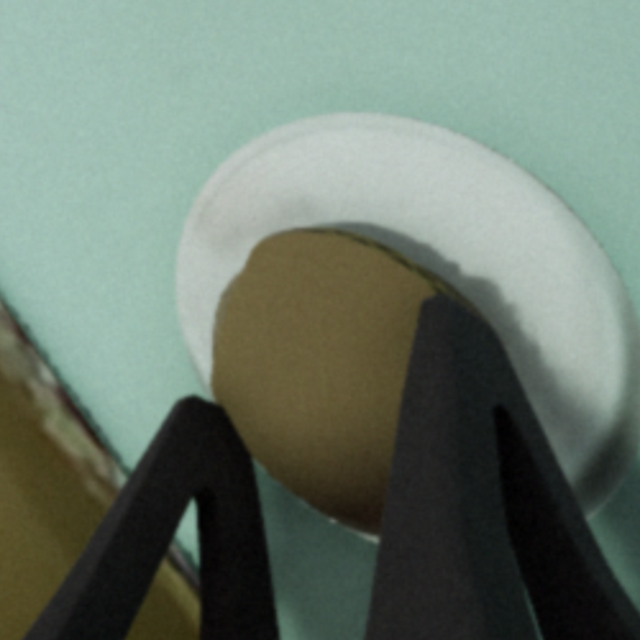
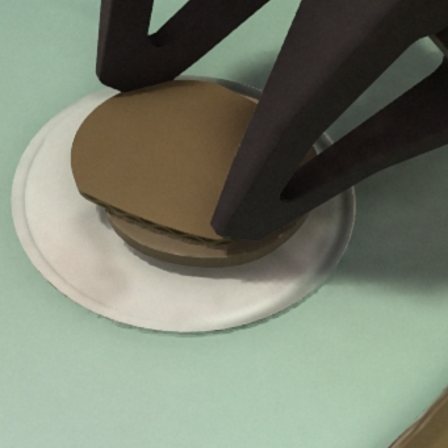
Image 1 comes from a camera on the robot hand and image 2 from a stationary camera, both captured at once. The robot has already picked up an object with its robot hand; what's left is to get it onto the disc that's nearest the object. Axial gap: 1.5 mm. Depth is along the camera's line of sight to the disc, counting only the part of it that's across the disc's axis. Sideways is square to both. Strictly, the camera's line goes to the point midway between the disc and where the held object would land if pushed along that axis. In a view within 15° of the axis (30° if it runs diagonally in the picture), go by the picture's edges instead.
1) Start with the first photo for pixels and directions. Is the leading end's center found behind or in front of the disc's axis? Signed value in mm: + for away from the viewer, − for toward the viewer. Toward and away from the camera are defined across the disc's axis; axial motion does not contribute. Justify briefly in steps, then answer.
The first photo: leading end at (341, 378), disc at (349, 398)
The second photo: leading end at (191, 161), disc at (210, 164)
Let g be the gap along the axis, d the offset away from the first photo's camera, and s the offset to the right in the first photo
s ≈ -3.0 mm
In the first photo it looks -1.6 mm out along the axis: 0.68 g + 0.74 d + 0.01 s = -1.6
In the second photo it looks 0.8 mm out along the axis: 0.68 g - 0.45 d + 0.58 s = 0.8
Solving: g = 1.4 mm, d = -3.5 mm
So: -3.5
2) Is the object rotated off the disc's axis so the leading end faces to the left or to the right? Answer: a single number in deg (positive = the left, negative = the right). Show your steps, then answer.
Leading end at (341, 378)
10 mm back along its center line: (311, 412)
If it were straight, that would be at (312, 411)
The difference has a component of 0.1 px to the left
At about 6.64 px/mm, that's 0.1 / 6.64 = 0.0 mm
Its back end leans asin(0.0 / 10) = 0° that way
So: 0
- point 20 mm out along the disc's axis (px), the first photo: (288, 471)
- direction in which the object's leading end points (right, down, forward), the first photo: [0.47, -0.34, 0.81]
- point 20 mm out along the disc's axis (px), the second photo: (208, 103)
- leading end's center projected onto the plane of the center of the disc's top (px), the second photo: (192, 165)
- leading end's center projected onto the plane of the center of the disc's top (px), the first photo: (345, 373)
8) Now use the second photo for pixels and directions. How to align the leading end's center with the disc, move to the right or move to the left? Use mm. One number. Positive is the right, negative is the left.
4.6
